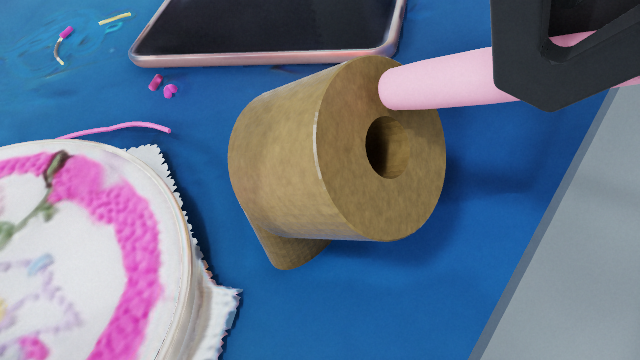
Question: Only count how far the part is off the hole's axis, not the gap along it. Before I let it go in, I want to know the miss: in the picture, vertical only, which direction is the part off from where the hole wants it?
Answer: Up
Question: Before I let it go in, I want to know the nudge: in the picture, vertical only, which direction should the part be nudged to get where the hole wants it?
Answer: Down
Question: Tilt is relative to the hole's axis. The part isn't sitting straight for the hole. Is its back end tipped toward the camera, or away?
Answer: Away
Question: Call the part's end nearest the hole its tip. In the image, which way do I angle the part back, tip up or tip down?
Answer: Tip down
